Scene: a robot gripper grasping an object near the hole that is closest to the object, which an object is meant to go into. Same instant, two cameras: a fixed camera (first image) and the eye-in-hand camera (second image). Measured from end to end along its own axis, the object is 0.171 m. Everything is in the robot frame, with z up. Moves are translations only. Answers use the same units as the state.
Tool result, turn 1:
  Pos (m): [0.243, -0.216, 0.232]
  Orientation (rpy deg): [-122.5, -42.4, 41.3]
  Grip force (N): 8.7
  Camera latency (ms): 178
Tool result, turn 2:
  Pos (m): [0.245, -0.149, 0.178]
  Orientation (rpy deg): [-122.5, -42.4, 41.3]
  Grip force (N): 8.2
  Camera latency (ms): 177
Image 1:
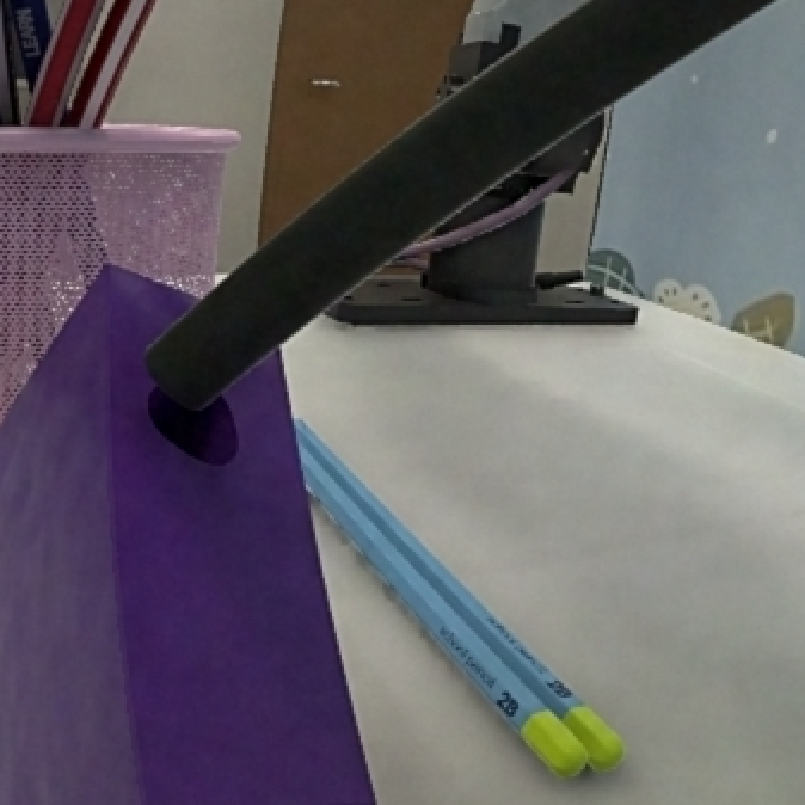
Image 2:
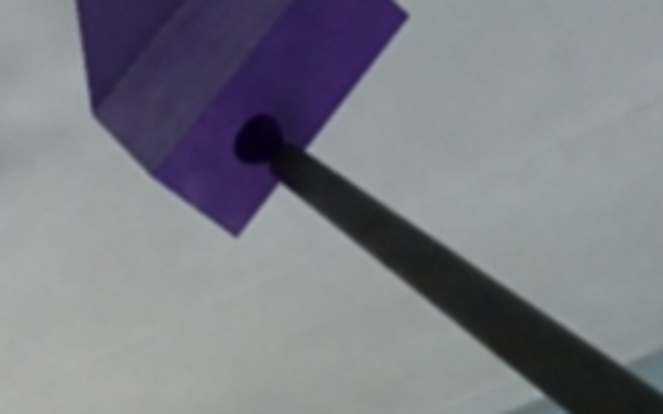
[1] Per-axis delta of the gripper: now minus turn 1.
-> [0.002, 0.067, -0.054]
